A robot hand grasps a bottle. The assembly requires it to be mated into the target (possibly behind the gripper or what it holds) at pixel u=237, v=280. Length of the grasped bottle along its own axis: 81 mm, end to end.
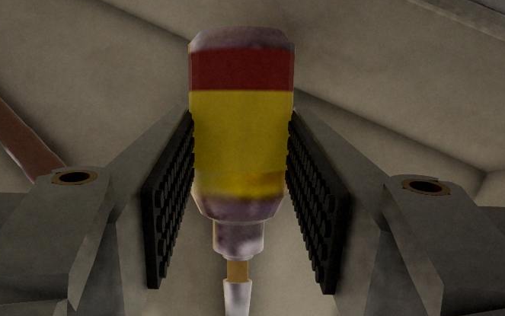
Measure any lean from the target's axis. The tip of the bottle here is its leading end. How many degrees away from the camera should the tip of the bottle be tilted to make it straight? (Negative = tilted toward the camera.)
-14°
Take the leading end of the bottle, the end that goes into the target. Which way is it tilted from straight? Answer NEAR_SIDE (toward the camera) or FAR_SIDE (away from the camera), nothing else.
FAR_SIDE
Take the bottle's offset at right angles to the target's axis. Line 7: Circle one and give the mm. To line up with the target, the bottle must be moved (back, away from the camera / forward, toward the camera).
Back, away from the camera, 3.9 mm
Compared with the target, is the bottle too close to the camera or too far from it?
Too close
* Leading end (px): (237, 278)
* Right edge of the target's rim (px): (249, 280)
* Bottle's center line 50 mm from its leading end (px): (240, 136)
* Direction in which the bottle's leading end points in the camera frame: [-0.01, 0.97, 0.26]
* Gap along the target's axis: 1.6 mm
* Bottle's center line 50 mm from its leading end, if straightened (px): (239, 137)
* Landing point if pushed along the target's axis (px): (237, 282)
